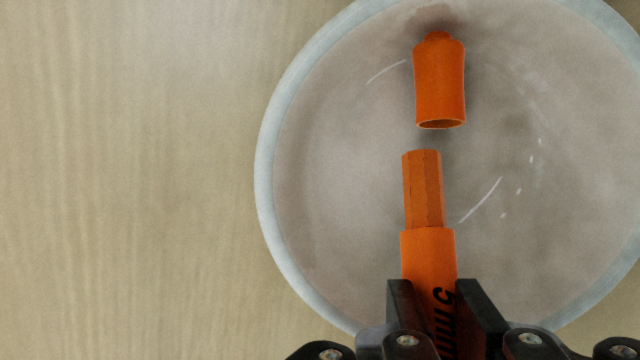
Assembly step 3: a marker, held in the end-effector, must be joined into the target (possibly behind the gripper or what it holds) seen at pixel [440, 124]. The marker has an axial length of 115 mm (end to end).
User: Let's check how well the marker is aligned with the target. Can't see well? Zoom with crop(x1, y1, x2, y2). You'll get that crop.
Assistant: crop(280, 60, 510, 290)
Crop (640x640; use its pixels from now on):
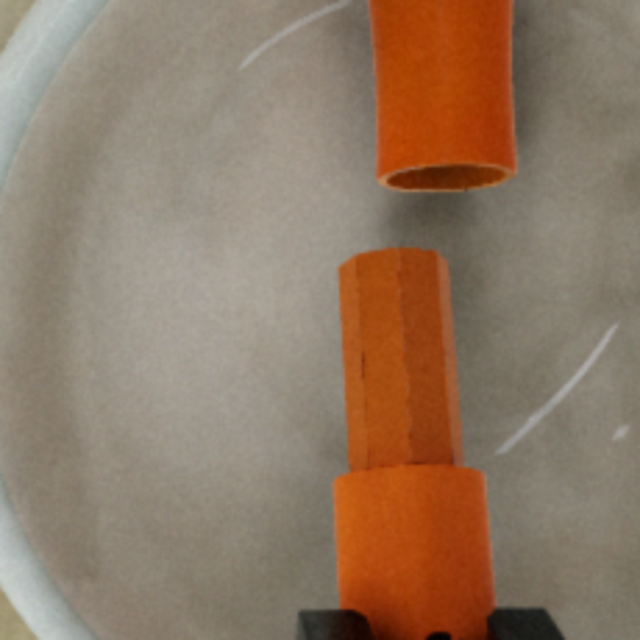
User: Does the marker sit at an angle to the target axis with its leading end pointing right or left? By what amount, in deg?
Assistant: 2.3° left
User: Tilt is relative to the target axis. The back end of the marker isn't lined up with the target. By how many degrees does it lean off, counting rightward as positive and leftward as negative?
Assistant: +2.3°
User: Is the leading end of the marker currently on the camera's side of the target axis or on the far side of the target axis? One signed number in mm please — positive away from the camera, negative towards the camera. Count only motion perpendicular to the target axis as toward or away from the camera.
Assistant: -4.5
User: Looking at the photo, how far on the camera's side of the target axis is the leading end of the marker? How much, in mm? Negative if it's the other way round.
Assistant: 4.5
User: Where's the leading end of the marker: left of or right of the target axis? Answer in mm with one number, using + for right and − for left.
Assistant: -6.9
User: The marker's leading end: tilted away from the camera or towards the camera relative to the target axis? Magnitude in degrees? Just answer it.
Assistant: 10.2° away
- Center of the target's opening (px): (446, 178)
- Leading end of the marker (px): (392, 265)
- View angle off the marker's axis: 70.9°
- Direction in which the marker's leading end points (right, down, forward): [-0.01, -0.96, 0.29]
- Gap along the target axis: 11.6 mm
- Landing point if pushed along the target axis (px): (390, 173)
